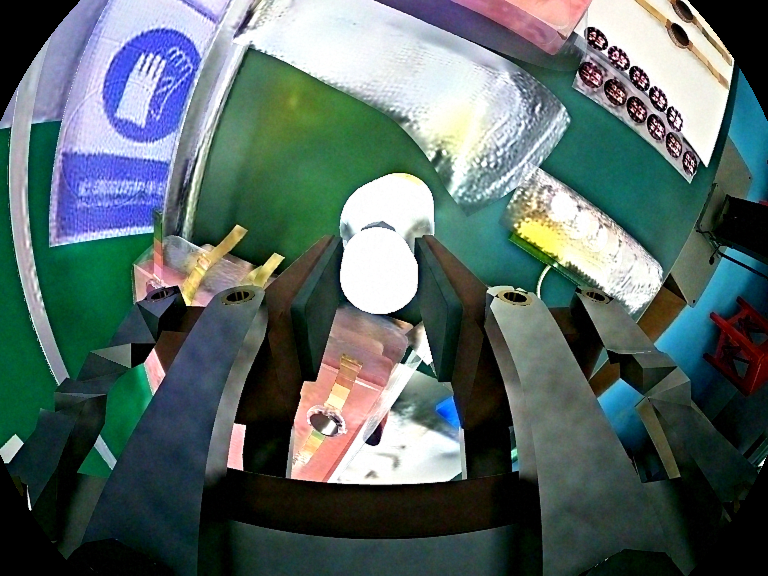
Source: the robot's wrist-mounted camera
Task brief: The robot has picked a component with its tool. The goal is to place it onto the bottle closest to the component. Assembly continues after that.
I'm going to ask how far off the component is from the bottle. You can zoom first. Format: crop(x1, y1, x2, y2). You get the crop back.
crop(350, 170, 500, 320)
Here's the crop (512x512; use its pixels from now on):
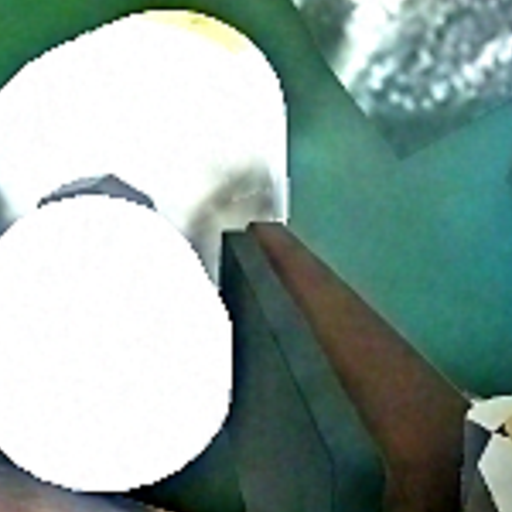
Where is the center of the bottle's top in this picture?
(81, 253)
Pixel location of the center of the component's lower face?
(93, 312)
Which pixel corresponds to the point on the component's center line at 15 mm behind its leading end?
(93, 356)
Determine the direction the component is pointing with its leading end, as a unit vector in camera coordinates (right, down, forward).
[-0.02, -0.39, 0.92]
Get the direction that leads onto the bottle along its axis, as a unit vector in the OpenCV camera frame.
[0.22, -0.37, 0.90]
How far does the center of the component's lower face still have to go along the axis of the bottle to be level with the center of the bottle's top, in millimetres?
53 mm
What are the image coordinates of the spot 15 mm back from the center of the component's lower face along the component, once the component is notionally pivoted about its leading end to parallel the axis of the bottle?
(59, 354)
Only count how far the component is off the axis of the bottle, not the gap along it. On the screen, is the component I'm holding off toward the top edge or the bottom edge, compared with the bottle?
top
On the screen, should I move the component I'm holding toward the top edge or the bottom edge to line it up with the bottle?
bottom
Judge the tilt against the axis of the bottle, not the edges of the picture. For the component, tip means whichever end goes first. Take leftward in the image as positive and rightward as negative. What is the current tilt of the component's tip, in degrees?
14°
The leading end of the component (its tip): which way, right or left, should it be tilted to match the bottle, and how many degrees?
Right, 14°
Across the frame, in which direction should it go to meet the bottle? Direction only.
left
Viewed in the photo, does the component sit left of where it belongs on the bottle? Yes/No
No
